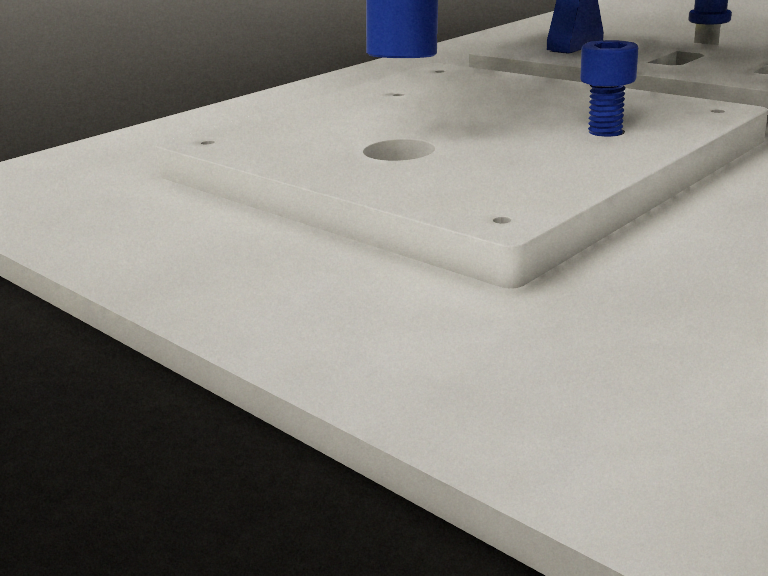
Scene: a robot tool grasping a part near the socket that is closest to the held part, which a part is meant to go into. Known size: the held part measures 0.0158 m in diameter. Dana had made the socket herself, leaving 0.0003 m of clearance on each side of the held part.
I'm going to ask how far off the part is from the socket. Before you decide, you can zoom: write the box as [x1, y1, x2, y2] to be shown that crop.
[280, 0, 500, 220]
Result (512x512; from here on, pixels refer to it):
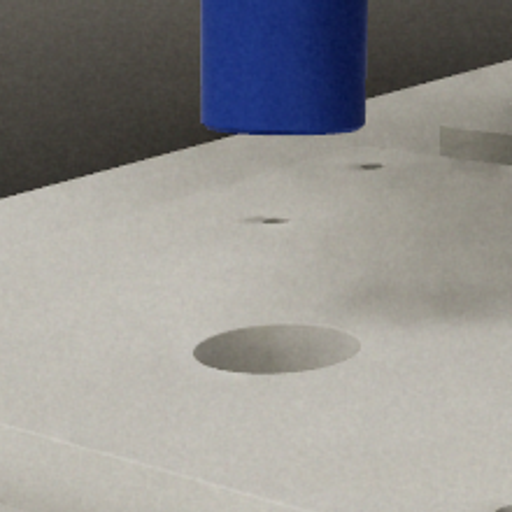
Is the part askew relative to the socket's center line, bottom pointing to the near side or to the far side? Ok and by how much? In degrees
6° to the near side
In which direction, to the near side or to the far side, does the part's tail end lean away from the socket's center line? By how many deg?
6° to the far side
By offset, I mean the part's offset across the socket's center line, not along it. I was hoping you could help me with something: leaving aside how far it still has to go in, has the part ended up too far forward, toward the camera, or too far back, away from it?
back
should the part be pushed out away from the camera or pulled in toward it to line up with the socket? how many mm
pulled in toward the camera, 1.5 mm
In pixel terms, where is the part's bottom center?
[283, 128]
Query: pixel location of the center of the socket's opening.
[277, 347]
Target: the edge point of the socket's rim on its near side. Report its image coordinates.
[277, 372]
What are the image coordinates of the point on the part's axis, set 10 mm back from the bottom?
[284, 19]
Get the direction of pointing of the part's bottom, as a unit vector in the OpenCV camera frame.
[-0.01, 0.94, 0.34]
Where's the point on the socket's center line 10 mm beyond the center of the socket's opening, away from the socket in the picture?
[272, 248]
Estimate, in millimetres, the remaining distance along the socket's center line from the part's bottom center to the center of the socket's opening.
21.3 mm
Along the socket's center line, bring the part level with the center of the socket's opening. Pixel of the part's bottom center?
[292, 342]
